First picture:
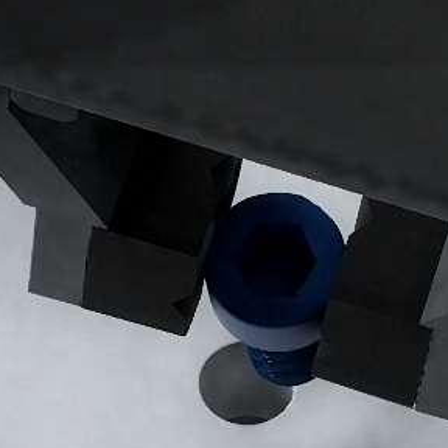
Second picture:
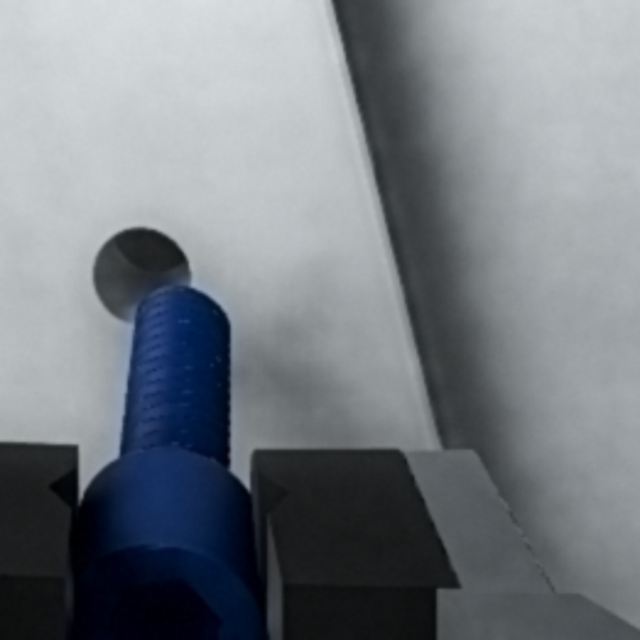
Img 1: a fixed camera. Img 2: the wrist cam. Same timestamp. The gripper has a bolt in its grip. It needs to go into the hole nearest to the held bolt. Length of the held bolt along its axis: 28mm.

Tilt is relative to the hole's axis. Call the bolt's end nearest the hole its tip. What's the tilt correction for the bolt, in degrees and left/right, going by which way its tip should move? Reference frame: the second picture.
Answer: 4.2° right
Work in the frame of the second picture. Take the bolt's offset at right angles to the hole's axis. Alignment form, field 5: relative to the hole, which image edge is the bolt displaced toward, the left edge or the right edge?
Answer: Right edge
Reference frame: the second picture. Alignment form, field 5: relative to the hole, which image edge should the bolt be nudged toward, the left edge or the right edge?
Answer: Left edge
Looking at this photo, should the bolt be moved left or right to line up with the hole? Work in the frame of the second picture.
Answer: It should be moved left.
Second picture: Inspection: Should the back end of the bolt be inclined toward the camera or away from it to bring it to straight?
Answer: The back end should be inclined 15.5° toward the camera.
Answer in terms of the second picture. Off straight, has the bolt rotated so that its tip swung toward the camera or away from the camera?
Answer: Toward the camera
